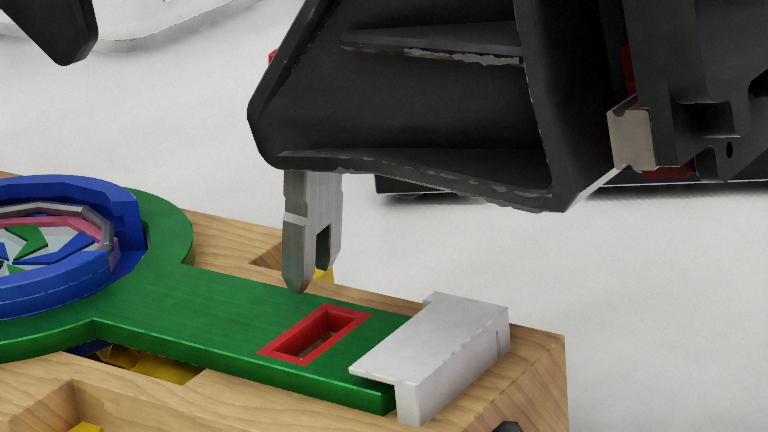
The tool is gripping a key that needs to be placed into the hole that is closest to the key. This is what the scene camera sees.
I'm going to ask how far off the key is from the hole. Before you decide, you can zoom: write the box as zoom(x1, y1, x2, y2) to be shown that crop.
zoom(170, 150, 440, 420)
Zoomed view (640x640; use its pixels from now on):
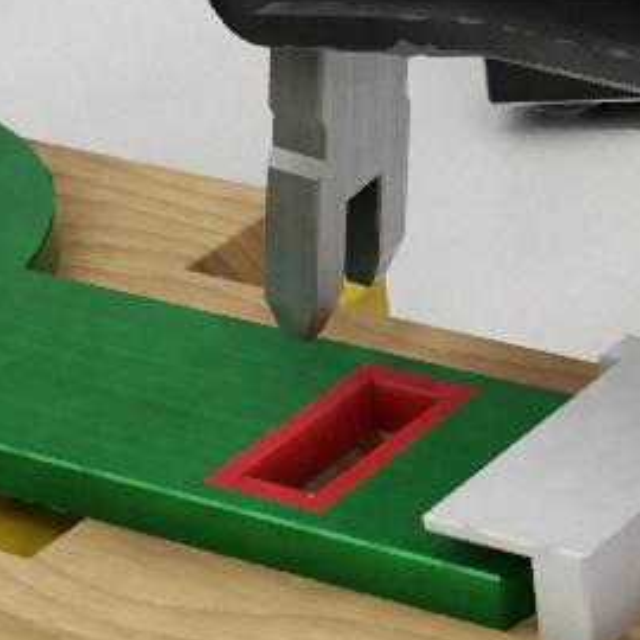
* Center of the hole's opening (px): [344, 434]
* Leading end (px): [334, 307]
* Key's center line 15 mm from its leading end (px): [339, 151]
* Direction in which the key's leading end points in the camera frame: [-0.05, 0.88, 0.48]
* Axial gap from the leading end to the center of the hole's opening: 6 mm
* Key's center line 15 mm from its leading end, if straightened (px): [315, 146]
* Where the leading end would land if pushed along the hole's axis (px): [342, 371]
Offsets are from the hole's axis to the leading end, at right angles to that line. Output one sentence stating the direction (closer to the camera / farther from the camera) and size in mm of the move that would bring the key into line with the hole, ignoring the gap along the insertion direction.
Move it 12 mm closer to the camera.
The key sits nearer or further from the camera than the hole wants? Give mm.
Further, 12 mm.
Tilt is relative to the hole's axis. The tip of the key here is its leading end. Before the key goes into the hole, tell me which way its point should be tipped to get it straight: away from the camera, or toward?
Toward
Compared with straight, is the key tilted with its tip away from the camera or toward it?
It's tilted with its tip away from the camera.
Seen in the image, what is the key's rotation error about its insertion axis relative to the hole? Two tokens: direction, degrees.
anticlockwise 7
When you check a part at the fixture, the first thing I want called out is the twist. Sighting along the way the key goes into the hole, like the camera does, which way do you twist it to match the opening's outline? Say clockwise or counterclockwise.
clockwise
